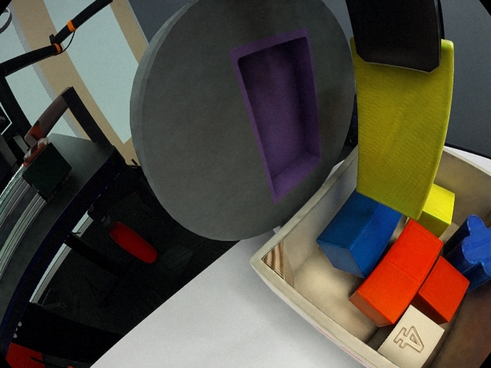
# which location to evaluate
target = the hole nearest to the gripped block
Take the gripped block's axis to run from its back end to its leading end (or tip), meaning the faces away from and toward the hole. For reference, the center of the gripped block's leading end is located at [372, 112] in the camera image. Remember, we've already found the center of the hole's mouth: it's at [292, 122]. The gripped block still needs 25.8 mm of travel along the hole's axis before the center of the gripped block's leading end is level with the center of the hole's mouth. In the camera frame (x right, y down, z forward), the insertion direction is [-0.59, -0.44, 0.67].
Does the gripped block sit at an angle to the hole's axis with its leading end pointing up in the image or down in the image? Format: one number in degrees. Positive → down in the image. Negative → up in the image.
5
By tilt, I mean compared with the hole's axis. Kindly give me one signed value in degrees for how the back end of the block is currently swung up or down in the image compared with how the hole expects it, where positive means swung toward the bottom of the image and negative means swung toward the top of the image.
-5°
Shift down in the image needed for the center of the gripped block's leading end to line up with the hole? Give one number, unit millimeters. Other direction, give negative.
13.5
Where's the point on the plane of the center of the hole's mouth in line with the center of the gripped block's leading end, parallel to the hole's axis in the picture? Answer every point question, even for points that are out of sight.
[318, 97]
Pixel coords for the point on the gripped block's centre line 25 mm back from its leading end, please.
[435, 131]
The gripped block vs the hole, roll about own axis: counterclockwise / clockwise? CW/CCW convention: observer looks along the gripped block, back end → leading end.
Clockwise
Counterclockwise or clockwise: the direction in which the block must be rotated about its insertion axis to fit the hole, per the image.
counterclockwise
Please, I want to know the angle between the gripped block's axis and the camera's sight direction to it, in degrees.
69 degrees
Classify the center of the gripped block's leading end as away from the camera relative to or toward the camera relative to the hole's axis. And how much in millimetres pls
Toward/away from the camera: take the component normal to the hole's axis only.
Away, 14.0 mm
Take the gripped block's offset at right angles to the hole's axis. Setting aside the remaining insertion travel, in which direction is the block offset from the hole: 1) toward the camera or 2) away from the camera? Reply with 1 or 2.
2
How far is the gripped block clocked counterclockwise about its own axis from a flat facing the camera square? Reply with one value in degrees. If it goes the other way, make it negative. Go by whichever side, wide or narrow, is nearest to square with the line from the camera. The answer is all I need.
24
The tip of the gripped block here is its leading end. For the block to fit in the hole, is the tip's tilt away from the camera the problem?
Yes
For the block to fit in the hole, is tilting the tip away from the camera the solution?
No
